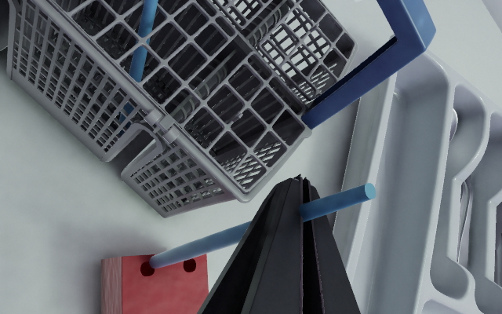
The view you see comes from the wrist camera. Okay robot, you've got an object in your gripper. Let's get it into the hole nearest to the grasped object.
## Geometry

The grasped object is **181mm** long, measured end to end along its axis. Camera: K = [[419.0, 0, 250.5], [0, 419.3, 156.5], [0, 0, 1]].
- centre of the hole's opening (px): (147, 268)
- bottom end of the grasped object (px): (155, 262)
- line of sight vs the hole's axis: 16.9 deg
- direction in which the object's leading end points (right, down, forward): [-0.44, 0.30, 0.85]
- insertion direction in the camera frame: [-0.50, 0.23, 0.83]
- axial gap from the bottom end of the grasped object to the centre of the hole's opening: 4.1 mm
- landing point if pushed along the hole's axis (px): (153, 262)
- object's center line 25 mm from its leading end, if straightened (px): (170, 260)
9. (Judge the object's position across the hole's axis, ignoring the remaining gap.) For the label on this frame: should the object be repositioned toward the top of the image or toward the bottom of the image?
Bottom
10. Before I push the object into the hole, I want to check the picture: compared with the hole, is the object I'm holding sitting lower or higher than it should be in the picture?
higher
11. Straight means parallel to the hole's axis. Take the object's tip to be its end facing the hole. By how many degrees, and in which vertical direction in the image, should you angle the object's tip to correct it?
3.5° up
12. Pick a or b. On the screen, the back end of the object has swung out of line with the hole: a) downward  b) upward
b
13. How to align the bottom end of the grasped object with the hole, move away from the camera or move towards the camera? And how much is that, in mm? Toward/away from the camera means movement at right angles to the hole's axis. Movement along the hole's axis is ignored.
3.4 mm towards
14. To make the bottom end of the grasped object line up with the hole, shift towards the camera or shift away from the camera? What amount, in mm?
3.4 mm towards
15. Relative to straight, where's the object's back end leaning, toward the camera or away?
It's leaning toward the camera.
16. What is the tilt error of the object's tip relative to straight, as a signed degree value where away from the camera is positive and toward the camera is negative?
+3.7°
